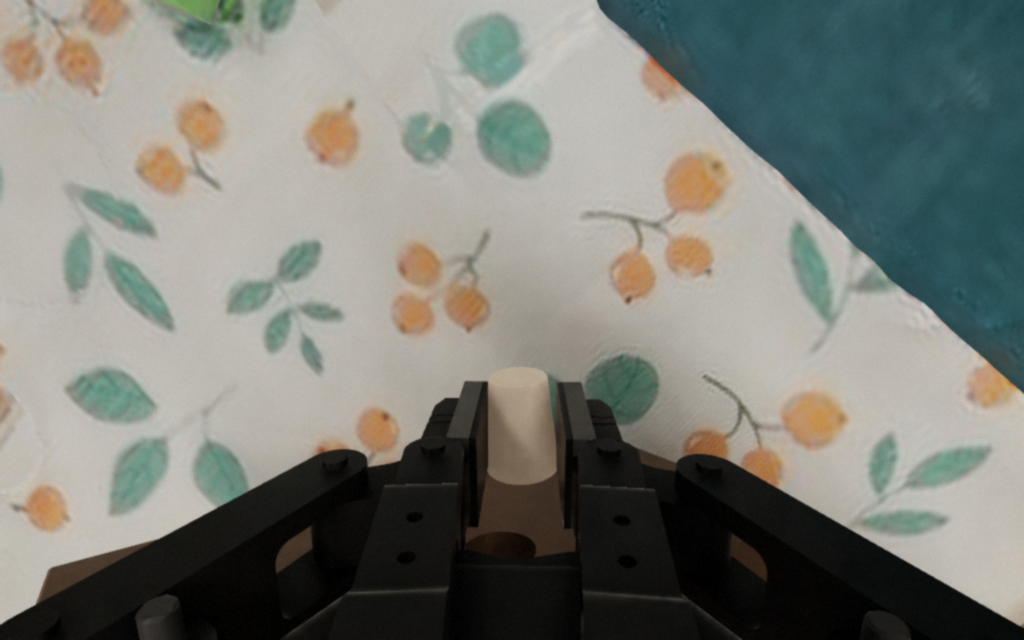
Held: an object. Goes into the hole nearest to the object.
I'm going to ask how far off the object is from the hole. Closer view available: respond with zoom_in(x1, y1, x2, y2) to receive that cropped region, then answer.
zoom_in(350, 320, 670, 640)
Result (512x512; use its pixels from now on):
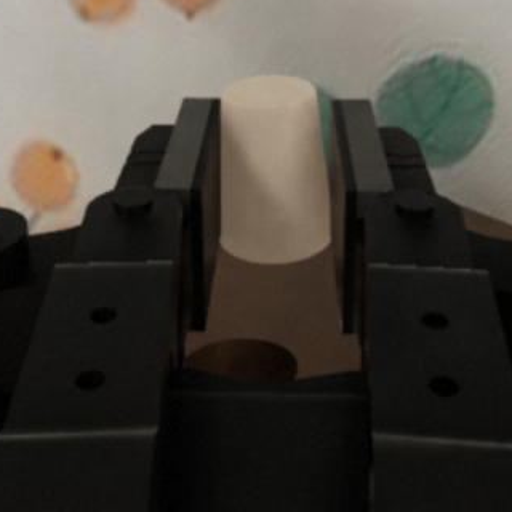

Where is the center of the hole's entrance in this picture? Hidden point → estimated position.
(237, 369)

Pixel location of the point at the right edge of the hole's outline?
(298, 365)

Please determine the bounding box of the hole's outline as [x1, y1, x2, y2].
[175, 338, 297, 404]

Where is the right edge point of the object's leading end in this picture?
(333, 230)

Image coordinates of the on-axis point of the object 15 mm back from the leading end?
(271, 155)

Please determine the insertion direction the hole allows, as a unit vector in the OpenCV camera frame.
[0.05, 0.99, 0.13]

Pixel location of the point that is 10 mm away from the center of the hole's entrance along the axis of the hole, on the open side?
(234, 317)

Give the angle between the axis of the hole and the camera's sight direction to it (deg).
60.6

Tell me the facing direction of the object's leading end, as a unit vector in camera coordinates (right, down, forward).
[0.05, 0.97, 0.26]

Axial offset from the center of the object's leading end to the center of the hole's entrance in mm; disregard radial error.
26.1 mm

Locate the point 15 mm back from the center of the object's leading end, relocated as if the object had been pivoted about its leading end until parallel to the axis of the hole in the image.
(271, 150)

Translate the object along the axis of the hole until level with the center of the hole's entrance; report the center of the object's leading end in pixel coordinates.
(283, 374)

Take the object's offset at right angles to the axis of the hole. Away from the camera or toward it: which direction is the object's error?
Toward the camera.

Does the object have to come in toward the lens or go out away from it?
out

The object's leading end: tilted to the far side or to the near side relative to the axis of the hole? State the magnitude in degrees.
7.6 degrees to the far side

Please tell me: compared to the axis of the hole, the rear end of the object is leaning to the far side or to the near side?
near side

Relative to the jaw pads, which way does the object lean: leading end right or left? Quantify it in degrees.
3.1 degrees right
